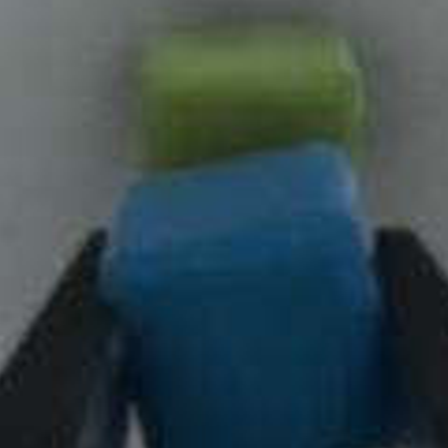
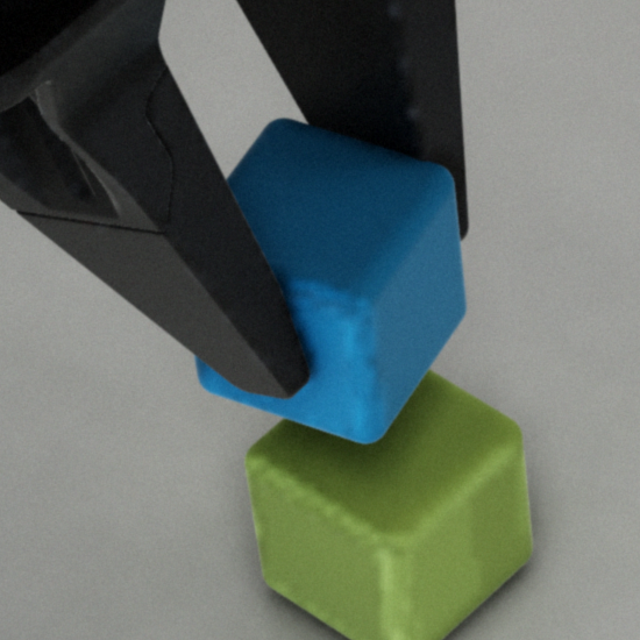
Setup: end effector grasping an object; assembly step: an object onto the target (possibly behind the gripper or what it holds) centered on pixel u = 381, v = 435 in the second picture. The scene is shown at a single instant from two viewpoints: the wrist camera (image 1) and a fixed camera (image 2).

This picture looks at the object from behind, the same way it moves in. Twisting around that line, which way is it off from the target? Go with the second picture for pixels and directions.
Counterclockwise.
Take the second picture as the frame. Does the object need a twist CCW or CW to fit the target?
It needs a 14° twist CW.
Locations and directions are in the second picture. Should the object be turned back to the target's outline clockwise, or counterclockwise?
clockwise
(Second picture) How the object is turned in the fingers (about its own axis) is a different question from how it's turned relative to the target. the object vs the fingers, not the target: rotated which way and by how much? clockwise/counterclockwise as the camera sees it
counterclockwise, 12°
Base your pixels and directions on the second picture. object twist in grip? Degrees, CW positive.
-12°
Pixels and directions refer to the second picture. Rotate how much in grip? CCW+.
-12°
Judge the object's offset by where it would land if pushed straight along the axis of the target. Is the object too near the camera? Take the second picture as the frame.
No
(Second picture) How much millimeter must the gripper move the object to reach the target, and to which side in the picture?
4.4 mm to the right
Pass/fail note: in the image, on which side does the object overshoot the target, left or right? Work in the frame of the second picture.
Left
